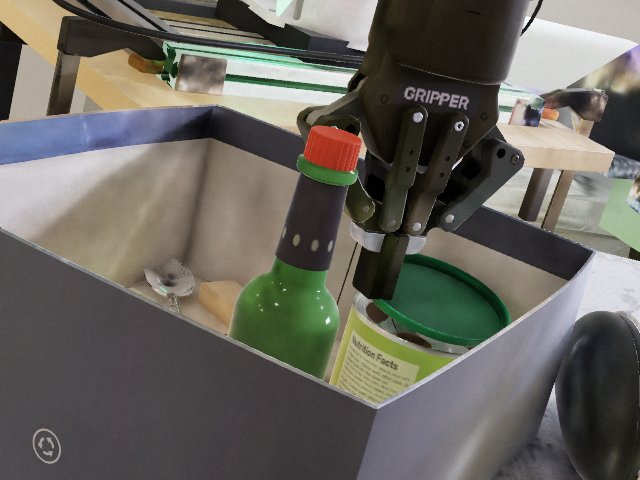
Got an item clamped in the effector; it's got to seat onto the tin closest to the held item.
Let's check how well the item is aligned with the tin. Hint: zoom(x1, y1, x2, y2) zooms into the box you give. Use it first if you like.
zoom(270, 180, 570, 480)
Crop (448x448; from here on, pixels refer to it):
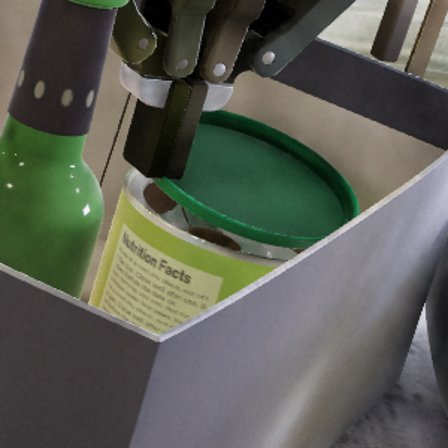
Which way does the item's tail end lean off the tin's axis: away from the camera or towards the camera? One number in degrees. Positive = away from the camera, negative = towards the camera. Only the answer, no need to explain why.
-7
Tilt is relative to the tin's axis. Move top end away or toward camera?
away
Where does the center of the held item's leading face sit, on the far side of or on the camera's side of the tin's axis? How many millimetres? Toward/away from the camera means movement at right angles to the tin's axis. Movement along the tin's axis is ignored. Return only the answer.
1.1 mm to the far side
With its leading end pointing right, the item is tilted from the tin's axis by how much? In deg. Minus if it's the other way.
-6
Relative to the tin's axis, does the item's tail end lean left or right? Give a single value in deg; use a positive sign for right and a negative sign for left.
+6
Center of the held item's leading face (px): (243, 182)
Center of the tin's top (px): (236, 207)
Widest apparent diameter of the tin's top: 233 px
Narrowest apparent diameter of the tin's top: 79 px
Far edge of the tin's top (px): (247, 172)
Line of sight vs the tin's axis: 70 deg
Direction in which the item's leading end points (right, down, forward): [-0.32, 0.84, 0.43]
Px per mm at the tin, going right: 2.7
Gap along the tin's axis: 10.0 mm
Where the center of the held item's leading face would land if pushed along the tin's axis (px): (236, 206)
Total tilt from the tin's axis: 9 deg
